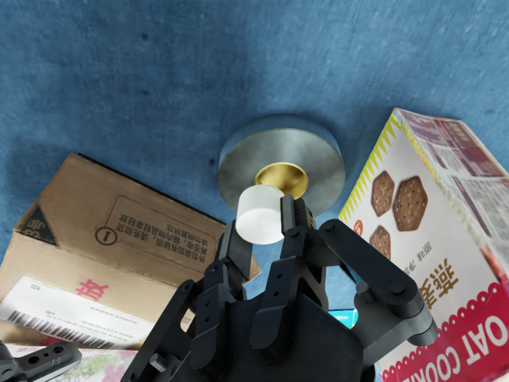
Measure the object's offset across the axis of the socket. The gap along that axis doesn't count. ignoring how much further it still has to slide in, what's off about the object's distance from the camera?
it's too far

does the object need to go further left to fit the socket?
no
